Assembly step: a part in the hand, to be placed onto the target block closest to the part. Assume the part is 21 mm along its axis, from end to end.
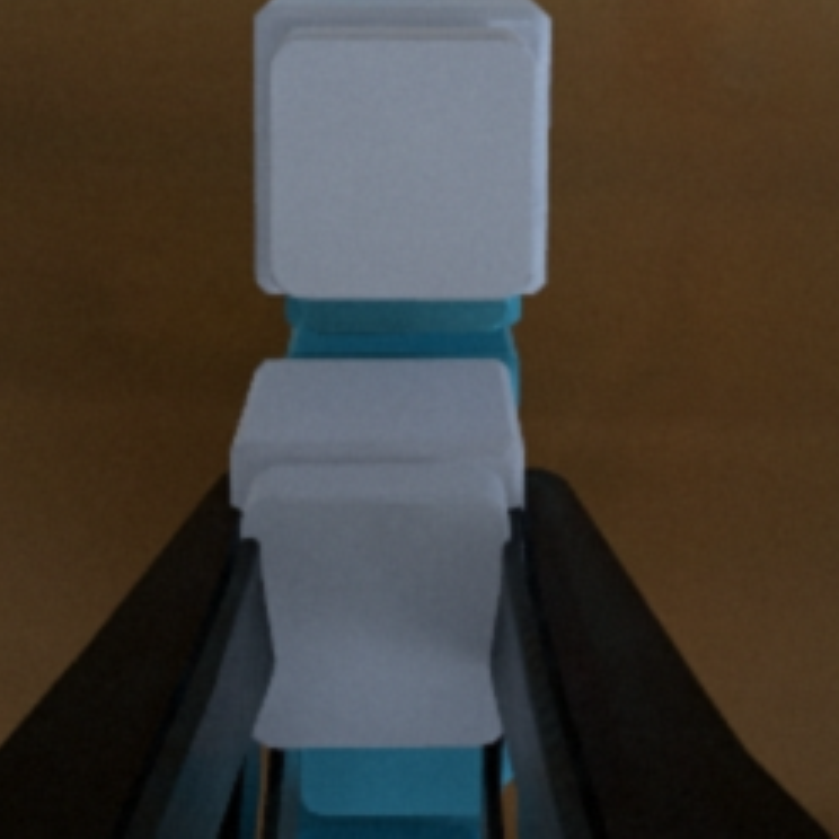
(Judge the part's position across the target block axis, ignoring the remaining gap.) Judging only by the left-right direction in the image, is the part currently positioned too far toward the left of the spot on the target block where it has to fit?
Yes
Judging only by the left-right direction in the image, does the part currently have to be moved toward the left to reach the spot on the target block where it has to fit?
No
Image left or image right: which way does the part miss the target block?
Image left
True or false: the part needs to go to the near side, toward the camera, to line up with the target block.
False
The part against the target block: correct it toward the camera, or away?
away
